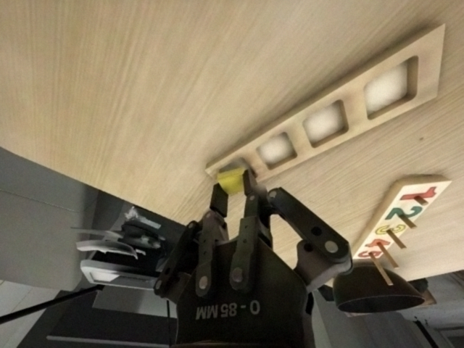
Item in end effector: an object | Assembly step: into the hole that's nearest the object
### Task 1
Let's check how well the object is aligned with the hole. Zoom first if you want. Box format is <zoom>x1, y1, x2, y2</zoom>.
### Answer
<zoom>190, 130, 290, 230</zoom>
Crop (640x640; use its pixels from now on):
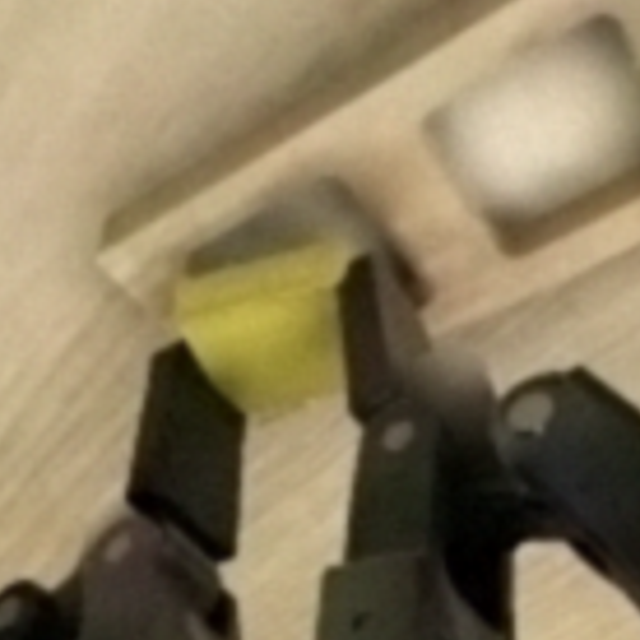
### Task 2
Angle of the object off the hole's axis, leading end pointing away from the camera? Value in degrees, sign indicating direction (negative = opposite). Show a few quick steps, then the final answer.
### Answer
Leading end at [284, 310]
10 mm back along its center line: [287, 351]
If it were straight, that would be at [283, 346]
The difference has a component of 5.6 px away from the camera
At about 4.22 px/mm, that's 5.6 / 4.22 = 1.3 mm
Its back end leans asin(1.3 / 10) = 7° that way, so its leading end points towards the camera
So: -7
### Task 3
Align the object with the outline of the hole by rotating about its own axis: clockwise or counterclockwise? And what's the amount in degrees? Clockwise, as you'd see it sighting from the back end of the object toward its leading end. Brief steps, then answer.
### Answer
Across its leading end, its midline runs from [204, 331] to [366, 288]
Matched to the hole, that would run from [216, 345] to [356, 273]
So it's rolled about 17° clockwise
So: counterclockwise, 17°
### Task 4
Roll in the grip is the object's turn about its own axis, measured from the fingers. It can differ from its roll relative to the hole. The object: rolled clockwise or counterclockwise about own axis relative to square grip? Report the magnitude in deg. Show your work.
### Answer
Across its leading end, its midline runs from [204, 331] to [366, 288]
Square in the fingers, that would run from [213, 343] to [359, 275]
So it's rolled about 14° clockwise
So: clockwise, 14°
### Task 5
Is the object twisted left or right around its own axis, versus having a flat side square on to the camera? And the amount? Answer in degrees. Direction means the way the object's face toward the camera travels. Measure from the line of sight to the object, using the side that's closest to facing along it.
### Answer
left, 14°
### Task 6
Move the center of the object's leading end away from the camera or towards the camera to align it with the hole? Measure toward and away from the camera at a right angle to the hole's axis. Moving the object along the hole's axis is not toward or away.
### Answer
towards
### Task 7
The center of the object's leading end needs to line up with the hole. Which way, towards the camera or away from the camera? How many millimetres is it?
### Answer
towards, 2.2 mm
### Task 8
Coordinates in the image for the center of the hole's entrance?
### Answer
[307, 282]
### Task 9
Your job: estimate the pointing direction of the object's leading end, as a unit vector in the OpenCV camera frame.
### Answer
[-0.05, -0.71, 0.71]
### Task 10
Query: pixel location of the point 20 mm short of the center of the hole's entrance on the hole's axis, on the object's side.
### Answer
[308, 353]
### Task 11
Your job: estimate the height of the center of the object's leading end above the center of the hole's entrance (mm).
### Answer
5.6 mm
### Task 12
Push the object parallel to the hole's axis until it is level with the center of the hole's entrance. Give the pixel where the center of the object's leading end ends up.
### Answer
[284, 291]
